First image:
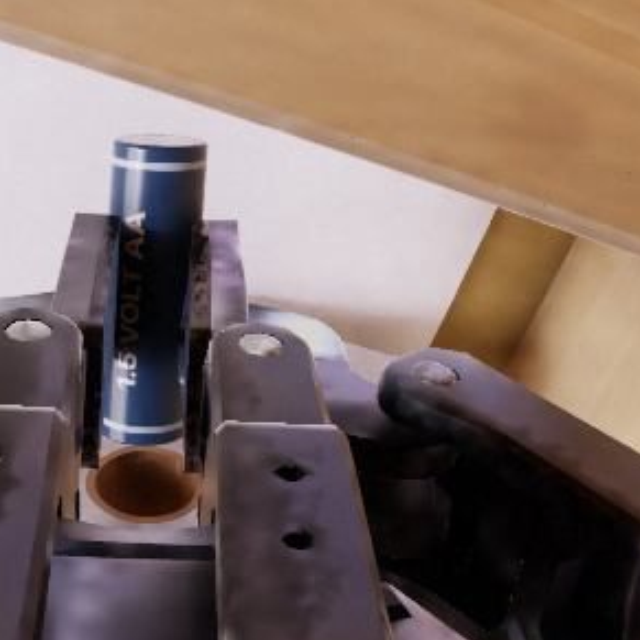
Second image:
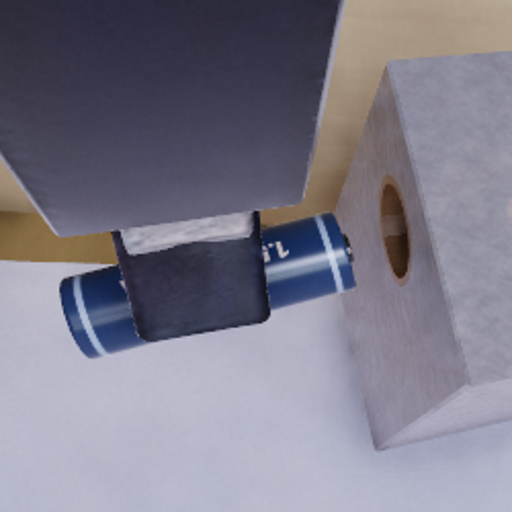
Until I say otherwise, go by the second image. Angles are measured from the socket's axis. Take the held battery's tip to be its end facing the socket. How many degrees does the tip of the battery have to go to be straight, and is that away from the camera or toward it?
8.1°, away from the camera
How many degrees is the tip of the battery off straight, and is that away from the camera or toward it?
8.1°, toward the camera
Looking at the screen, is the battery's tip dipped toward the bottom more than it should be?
No
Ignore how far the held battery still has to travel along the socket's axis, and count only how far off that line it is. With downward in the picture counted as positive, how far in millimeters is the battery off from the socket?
+2.0 mm
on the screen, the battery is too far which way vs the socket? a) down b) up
a
